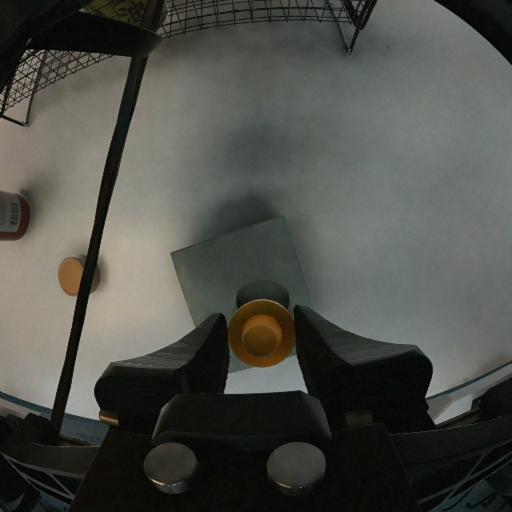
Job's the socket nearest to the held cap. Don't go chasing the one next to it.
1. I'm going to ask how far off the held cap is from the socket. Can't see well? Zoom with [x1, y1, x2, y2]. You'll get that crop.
[180, 250, 360, 430]
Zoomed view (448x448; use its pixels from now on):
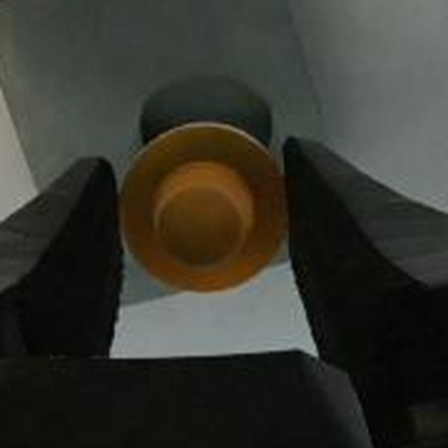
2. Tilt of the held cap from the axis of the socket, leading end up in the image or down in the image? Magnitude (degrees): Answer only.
down, 13°
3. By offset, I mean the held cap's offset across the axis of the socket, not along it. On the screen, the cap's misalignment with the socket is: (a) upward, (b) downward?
(b) downward
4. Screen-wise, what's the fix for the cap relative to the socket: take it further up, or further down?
Take it further up on the screen.
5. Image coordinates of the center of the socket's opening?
[205, 150]
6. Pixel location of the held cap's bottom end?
[205, 200]
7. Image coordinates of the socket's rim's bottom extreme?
[205, 223]
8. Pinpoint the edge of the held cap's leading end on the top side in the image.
[206, 122]
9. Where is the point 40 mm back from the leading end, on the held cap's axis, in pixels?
[200, 226]
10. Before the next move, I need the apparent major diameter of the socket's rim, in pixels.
155 px
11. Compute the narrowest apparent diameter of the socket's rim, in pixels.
148 px
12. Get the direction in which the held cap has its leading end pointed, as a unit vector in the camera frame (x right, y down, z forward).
[0.04, 0.19, 0.98]
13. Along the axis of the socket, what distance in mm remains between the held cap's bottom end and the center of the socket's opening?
Hard to tell when looking along the axis: roughly 23 to 40 mm. A side view would help.
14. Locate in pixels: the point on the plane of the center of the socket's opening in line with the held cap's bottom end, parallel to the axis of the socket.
[206, 164]
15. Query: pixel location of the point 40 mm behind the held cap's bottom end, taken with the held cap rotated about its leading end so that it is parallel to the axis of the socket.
[204, 288]
